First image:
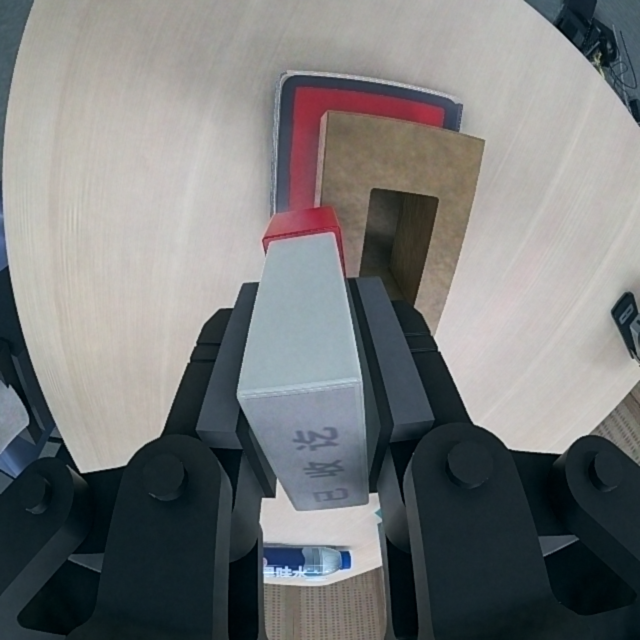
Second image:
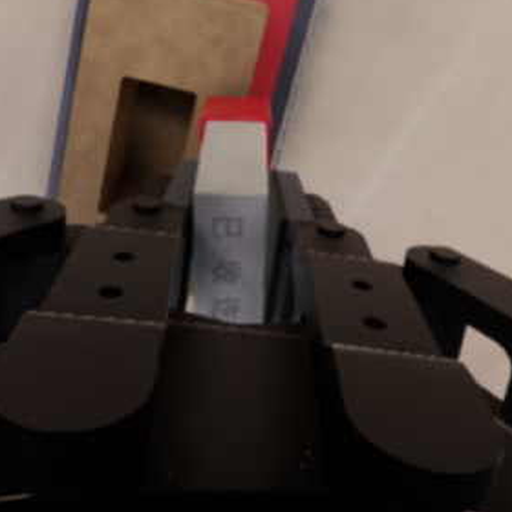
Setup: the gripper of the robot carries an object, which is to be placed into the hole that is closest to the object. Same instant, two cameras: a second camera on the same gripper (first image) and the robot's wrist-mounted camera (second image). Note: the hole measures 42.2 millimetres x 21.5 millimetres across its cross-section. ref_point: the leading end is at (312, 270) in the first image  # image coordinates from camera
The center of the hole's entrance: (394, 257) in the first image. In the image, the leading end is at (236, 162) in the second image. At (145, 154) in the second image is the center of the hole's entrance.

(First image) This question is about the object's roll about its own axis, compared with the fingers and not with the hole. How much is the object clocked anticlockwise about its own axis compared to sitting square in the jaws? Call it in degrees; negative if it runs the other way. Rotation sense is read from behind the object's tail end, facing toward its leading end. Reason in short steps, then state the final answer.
Across its leading end, its midline runs from (284, 274) to (340, 266)
Square in the fingers, that would run from (283, 271) to (340, 268)
So it's rolled about 6° anticlockwise
Final answer: 6

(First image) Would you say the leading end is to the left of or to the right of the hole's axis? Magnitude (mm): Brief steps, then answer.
Leading end at (312, 270), hole at (394, 257)
Gap along the axis ≈ 3.2 mm
Pushed straight in, it lands at (312, 265)
Its miss has a component of 82.0 px to the left
Scale that way ≈ 3.19 px/mm
Offset = 82.0 / 3.19 = 25.7 mm
Final answer: Left, 25.7 mm

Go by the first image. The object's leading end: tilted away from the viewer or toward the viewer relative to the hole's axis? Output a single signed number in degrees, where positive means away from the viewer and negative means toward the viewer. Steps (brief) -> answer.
Leading end at (312, 270)
50 mm back along its center line: (316, 391)
If it were straight, that would be at (315, 396)
The difference has a component of 4.7 px toward the viewer
At about 4.11 px/mm, that's 4.7 / 4.11 = 1.1 mm
Its tail end leans asin(1.1 / 50) = 1° that way, so its leading end points away from the viewer
Final answer: 1

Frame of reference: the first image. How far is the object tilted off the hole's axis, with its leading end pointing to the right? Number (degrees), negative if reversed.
-1

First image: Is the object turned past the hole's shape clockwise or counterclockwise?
counterclockwise

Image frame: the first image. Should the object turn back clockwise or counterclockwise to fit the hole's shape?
clockwise
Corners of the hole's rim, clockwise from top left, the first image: (371, 187), (439, 197), (412, 314), (353, 311)
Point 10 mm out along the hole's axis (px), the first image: (403, 270)
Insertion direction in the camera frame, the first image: [-0.03, -0.57, 0.82]
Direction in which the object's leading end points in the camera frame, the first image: [-0.03, -0.55, 0.84]
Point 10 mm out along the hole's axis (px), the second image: (140, 165)
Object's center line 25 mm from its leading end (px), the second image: (234, 194)
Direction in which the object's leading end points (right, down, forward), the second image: [-0.01, -0.33, 0.95]
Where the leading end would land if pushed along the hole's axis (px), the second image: (236, 158)
